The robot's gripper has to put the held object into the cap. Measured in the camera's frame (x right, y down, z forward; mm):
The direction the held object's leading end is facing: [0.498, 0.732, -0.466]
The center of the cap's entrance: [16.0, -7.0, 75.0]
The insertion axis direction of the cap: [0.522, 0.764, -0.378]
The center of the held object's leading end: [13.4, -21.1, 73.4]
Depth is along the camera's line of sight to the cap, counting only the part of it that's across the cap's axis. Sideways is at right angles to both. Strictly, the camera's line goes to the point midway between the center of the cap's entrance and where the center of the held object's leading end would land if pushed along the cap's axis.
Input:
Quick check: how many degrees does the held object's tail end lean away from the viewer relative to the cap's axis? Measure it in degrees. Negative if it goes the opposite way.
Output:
5
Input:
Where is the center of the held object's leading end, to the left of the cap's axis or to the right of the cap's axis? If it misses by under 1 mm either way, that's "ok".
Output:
right
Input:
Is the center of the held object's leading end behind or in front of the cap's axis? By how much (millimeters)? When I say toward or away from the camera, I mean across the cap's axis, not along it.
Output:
in front, 4 mm
